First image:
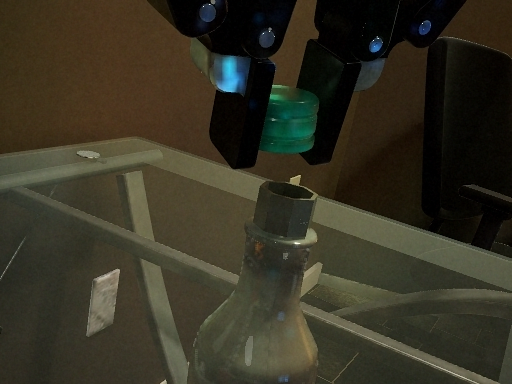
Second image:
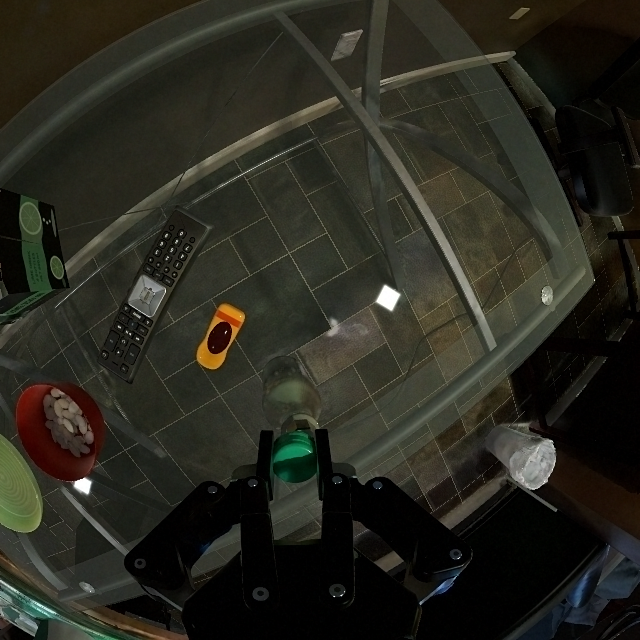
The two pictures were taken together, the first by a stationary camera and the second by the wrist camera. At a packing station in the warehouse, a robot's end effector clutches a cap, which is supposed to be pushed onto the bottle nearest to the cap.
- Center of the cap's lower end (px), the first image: [275, 141]
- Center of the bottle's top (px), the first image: [289, 190]
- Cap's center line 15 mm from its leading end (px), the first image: [280, 98]
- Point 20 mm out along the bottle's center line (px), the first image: [300, 134]
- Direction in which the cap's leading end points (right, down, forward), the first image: [-0.11, 0.92, 0.37]
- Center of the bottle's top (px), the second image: [303, 441]
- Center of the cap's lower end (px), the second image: [294, 449]
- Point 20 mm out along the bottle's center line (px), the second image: [308, 456]
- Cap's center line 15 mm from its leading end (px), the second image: [295, 463]
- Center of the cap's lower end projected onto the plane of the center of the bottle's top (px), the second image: [291, 438]
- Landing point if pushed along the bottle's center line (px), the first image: [266, 186]
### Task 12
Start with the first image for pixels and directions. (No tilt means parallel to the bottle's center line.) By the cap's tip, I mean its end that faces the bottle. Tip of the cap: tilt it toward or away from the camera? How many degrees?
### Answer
Toward, 5.0°
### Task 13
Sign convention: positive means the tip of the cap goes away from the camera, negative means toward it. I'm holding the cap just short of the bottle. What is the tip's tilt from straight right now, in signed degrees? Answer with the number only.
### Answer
5.0
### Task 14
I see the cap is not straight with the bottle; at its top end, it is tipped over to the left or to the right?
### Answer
It is tipped to the left.
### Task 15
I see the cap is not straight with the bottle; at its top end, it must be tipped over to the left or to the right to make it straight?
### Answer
It must be tipped to the right.
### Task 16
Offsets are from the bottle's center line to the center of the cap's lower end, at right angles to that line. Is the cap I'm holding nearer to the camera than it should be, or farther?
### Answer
It's nearer than it should be.
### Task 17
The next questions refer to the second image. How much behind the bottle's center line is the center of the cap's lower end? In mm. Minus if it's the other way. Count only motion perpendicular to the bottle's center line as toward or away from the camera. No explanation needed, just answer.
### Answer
-5
